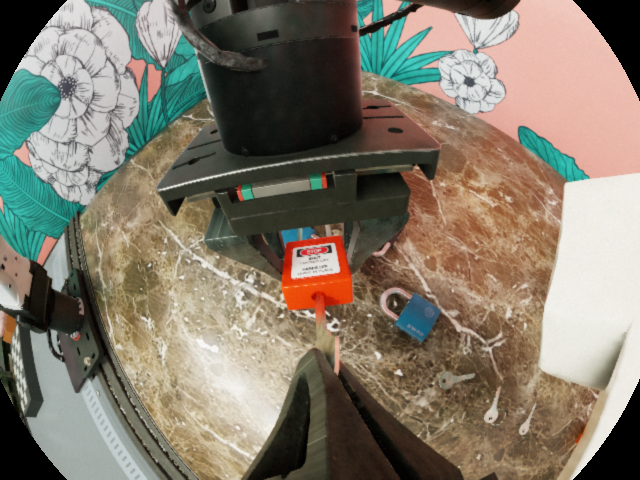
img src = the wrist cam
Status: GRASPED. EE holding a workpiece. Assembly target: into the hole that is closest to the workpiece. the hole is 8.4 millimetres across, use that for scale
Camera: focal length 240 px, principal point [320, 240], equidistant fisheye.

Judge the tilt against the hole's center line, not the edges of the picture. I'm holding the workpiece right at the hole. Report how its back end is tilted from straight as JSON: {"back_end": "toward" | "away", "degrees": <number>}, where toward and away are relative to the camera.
{"back_end": "toward", "degrees": 5.9}
